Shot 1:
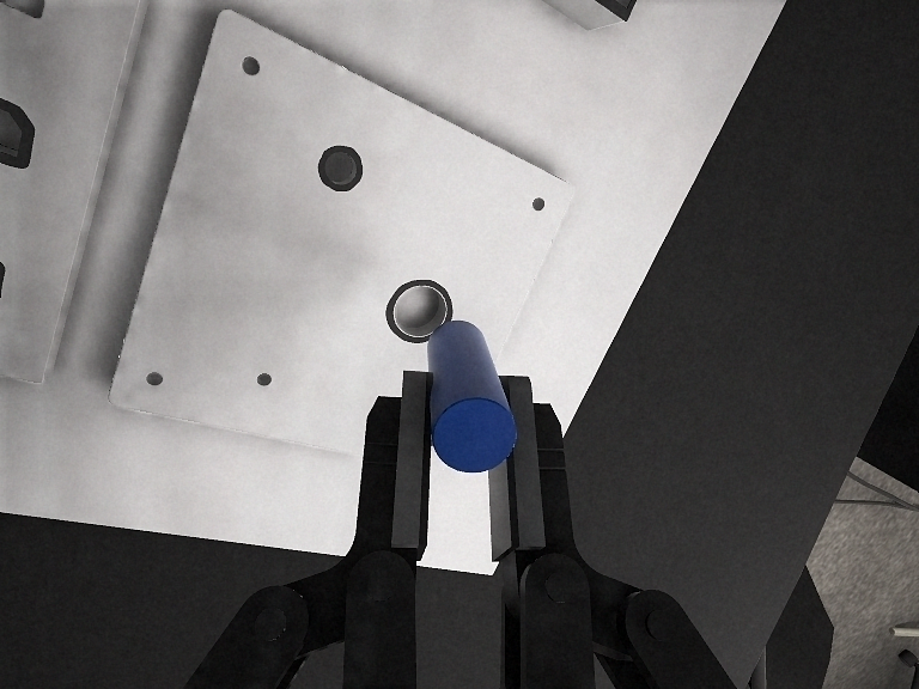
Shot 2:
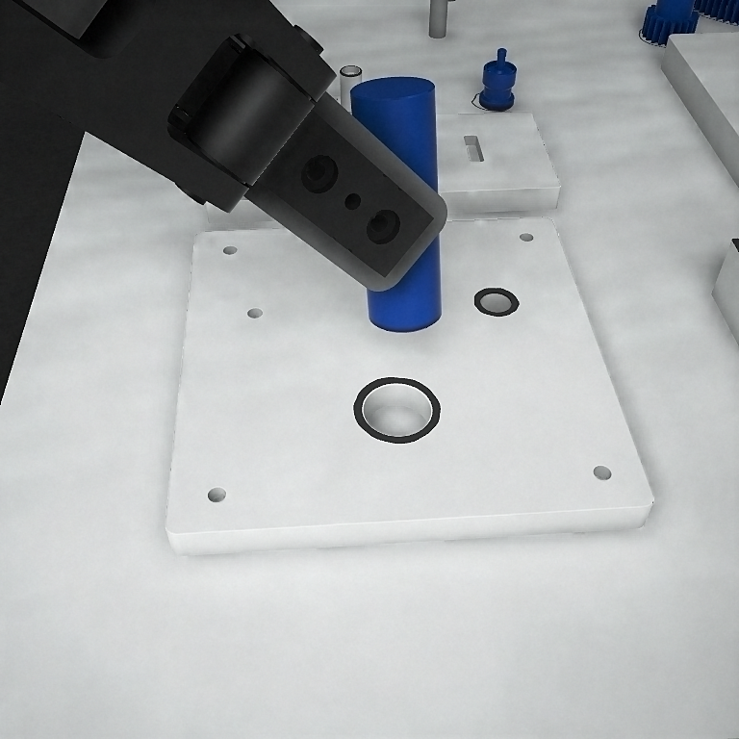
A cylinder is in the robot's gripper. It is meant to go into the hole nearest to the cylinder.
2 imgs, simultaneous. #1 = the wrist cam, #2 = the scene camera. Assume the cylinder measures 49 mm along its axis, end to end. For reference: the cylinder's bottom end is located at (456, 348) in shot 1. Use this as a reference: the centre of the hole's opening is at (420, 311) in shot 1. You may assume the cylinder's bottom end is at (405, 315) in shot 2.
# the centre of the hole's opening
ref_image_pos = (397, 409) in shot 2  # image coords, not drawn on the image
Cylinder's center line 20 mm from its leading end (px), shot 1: (462, 376)
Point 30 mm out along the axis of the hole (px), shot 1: (447, 345)
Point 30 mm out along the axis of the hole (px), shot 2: (400, 319)
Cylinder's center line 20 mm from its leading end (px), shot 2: (400, 230)
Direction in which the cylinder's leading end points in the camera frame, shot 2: [0.07, 0.84, 0.54]
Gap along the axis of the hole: 33 mm
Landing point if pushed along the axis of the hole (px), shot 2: (401, 414)
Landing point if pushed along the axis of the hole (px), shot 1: (426, 311)

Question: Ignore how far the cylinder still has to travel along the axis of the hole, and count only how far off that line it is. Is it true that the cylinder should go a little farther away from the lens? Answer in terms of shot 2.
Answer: Yes

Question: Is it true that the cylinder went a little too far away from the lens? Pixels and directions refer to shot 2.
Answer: No

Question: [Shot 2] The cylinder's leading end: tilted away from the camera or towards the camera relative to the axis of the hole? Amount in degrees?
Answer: 13° towards

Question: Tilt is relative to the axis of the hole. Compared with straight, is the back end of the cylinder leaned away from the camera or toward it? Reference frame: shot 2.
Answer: Away from the camera

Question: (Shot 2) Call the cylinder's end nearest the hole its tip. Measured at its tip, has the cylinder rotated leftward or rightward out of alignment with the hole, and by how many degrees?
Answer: Rightward, 5°

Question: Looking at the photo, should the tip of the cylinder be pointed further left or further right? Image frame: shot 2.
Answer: It should be pointed further left.
